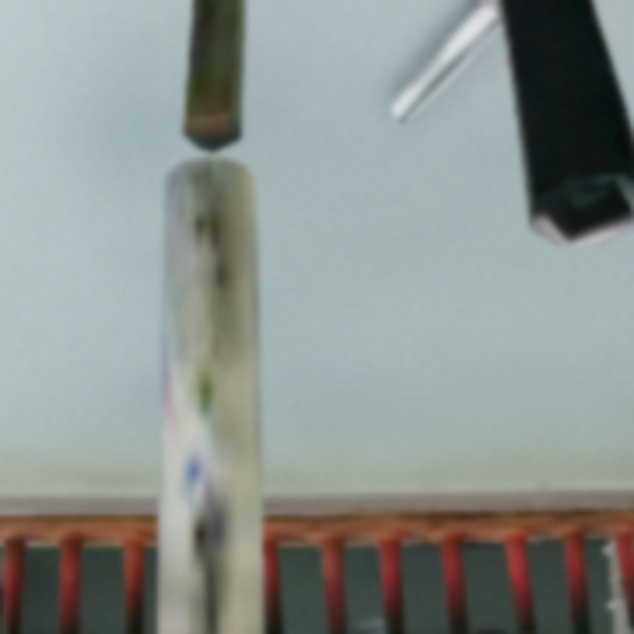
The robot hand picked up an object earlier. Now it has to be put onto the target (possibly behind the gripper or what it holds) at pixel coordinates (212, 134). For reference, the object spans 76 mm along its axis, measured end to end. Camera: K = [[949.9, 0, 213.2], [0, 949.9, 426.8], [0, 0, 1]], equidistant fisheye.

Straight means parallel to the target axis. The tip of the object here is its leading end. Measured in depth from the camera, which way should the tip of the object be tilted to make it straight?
Away from the camera
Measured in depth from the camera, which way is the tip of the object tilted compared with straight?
Toward the camera
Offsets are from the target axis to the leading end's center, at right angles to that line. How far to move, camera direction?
2.7 mm toward the camera.
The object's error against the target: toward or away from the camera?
Away
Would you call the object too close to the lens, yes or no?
No
